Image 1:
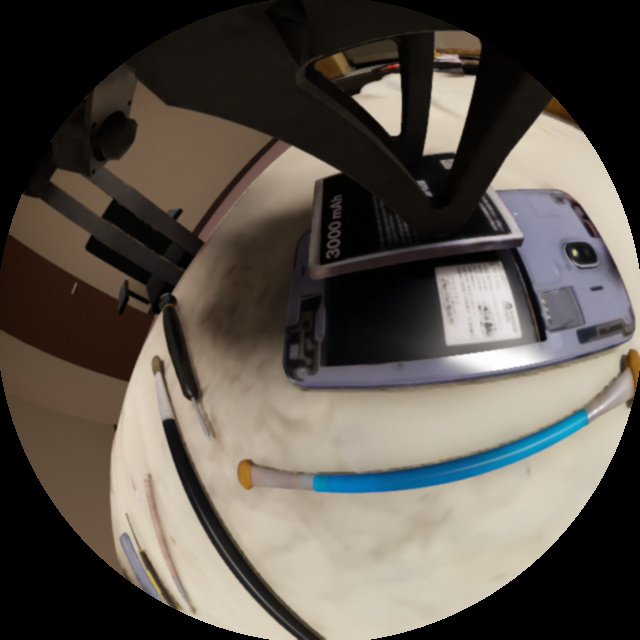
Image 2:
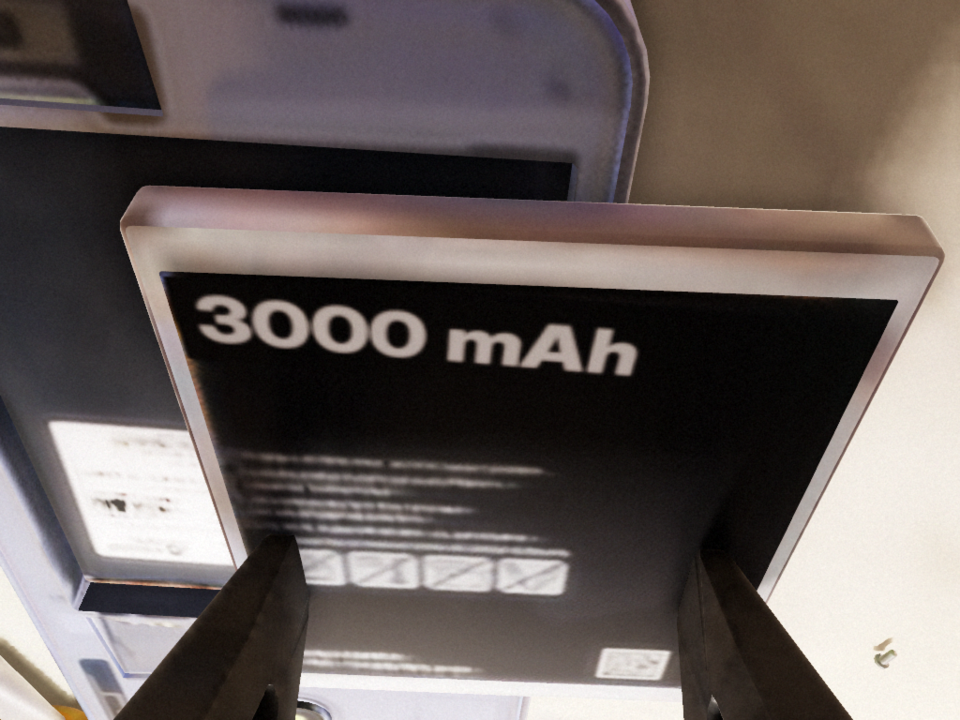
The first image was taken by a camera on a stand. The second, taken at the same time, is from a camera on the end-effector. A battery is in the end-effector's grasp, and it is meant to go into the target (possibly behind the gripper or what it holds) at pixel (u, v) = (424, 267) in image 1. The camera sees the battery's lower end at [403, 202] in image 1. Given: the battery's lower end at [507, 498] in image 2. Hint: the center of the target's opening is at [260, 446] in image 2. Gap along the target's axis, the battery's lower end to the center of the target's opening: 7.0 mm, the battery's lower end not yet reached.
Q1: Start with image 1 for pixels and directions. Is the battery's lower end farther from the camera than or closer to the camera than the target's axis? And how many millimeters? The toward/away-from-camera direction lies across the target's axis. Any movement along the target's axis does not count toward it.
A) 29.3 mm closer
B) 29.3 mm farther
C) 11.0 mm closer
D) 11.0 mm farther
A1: B
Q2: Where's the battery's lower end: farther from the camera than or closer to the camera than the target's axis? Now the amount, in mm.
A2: 29.3 mm farther
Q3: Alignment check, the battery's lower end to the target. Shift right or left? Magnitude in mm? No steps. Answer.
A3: 3.4 mm right
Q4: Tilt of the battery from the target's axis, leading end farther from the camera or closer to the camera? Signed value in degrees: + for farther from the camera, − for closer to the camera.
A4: 0
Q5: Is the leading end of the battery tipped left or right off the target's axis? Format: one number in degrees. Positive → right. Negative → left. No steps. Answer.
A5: -3
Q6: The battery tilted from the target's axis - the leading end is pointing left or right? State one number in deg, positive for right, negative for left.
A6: -3
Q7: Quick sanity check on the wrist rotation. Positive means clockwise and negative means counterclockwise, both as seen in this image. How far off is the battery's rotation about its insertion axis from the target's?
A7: -2°
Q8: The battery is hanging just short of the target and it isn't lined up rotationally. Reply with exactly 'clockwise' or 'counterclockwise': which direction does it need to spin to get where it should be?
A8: clockwise
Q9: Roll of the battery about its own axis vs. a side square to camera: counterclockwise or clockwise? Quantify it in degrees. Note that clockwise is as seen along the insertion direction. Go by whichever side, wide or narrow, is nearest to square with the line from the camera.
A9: 6 degrees counterclockwise
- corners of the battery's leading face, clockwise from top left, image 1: [318, 187], [460, 157], [522, 247], [312, 281]
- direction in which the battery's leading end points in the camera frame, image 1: [0.40, 0.37, 0.84]
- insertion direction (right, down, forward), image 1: [0.44, 0.36, 0.82]
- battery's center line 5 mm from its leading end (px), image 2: [507, 536]
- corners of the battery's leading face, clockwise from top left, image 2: [135, 181], [929, 212], [710, 671], [280, 653]
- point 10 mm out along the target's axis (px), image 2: [239, 513]
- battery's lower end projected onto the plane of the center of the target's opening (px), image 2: [508, 452]
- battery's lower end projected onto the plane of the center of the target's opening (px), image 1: [406, 214]
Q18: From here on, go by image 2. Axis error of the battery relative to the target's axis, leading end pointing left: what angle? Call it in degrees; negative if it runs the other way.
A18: 0
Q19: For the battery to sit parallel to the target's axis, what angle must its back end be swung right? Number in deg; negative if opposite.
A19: 0
